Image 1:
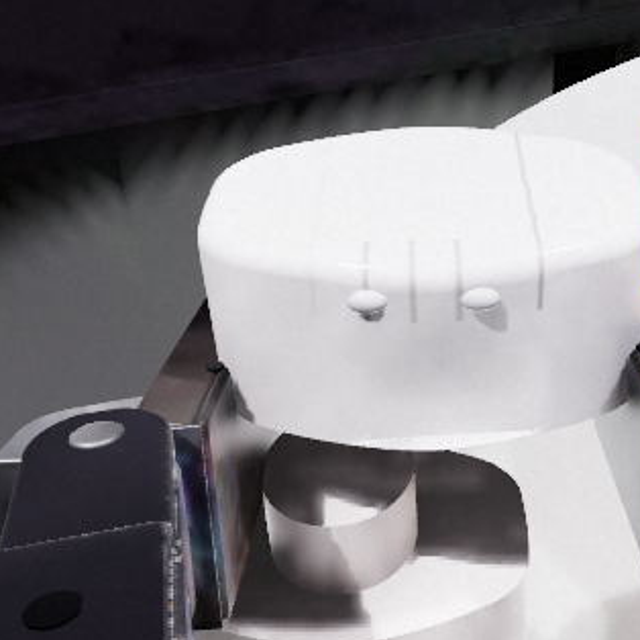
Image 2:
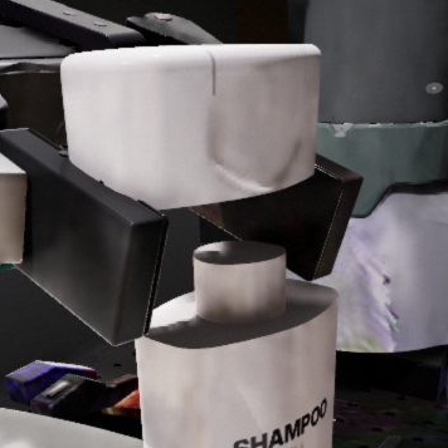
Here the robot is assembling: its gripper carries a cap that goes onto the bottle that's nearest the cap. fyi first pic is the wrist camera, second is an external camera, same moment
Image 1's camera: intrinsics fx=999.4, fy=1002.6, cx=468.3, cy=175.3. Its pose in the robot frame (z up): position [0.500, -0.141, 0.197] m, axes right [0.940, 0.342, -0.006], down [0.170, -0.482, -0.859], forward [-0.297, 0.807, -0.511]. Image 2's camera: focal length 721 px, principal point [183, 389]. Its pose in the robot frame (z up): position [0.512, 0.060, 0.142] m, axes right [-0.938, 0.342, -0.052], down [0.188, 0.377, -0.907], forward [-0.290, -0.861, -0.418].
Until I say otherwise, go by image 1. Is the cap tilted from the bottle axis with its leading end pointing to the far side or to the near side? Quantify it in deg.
2.5° to the near side

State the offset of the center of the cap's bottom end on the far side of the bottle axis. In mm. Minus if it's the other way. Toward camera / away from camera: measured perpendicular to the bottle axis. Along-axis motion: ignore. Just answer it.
1

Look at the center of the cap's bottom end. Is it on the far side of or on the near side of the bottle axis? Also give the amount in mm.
1 mm to the far side
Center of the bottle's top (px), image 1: [337, 464]
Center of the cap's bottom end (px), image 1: [433, 353]
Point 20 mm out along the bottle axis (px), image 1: [323, 331]
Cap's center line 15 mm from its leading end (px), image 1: [430, 239]
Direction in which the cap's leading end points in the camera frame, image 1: [0.00, 0.88, 0.47]
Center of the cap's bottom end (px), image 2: [199, 183]
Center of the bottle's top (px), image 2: [239, 251]
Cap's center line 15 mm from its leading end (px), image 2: [198, 90]
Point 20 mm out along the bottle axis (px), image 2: [237, 143]
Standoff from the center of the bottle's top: 15 mm
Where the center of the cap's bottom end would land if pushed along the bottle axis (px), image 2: [202, 265]
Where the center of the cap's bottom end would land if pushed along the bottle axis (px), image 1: [436, 448]
